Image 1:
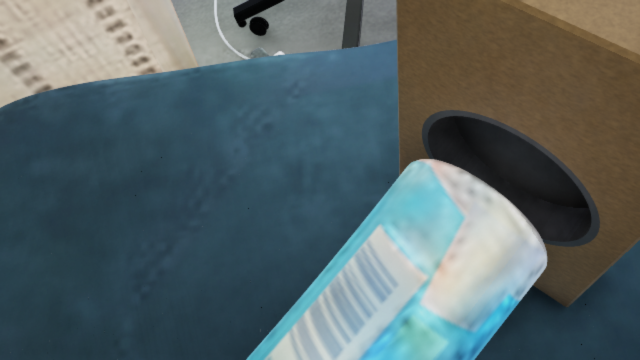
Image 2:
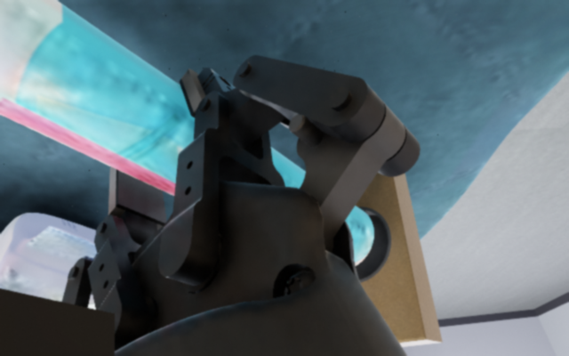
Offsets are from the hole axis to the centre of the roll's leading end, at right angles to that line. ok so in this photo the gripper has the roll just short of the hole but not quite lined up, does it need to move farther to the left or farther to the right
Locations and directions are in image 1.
farther to the right
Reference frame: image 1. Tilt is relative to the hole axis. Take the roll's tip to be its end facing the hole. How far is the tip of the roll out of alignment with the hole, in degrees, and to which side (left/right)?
2 degrees, right
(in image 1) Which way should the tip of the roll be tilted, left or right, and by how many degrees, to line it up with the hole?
Left, 2 degrees
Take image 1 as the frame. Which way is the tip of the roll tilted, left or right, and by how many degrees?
Right, 2 degrees
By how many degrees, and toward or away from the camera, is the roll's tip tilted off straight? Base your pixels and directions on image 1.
4 degrees, toward the camera.
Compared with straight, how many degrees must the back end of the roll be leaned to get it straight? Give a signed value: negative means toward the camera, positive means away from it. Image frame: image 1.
-4°
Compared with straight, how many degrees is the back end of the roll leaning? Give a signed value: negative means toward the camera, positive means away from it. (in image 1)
+4°
